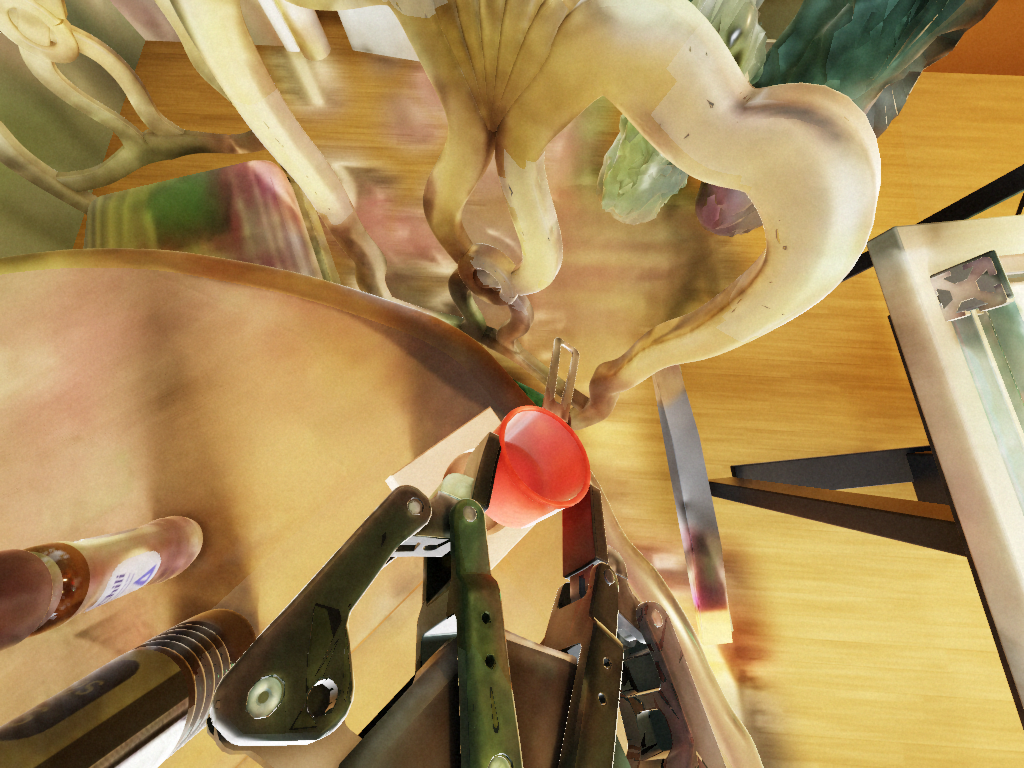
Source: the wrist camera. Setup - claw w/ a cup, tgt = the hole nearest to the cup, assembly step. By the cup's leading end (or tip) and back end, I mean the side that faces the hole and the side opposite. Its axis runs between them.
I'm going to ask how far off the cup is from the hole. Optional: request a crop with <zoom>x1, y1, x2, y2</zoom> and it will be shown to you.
<zoom>390, 430, 600, 640</zoom>
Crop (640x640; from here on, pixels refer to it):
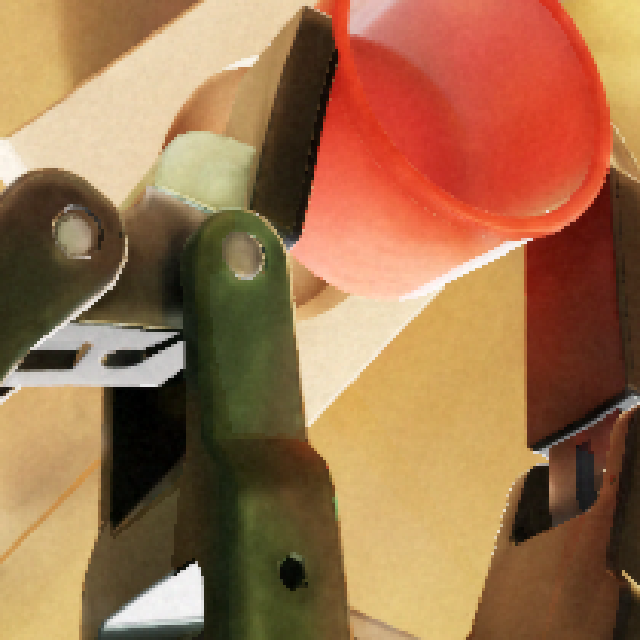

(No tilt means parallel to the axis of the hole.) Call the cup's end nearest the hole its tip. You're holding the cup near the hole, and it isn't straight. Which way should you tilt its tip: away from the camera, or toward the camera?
away

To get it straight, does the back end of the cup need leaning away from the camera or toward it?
Toward the camera

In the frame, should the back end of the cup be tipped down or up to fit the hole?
down

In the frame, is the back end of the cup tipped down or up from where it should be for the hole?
up

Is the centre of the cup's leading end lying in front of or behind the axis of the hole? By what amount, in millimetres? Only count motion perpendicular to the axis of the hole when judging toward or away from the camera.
5.5 mm behind

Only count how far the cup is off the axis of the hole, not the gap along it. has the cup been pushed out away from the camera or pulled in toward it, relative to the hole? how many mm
pushed out away from the camera, 5.5 mm
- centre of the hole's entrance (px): (282, 183)
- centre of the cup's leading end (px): (365, 155)
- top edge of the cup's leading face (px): (323, 30)
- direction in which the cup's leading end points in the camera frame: [-0.51, 0.58, 0.64]
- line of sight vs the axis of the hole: 19.1°
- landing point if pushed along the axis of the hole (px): (307, 167)
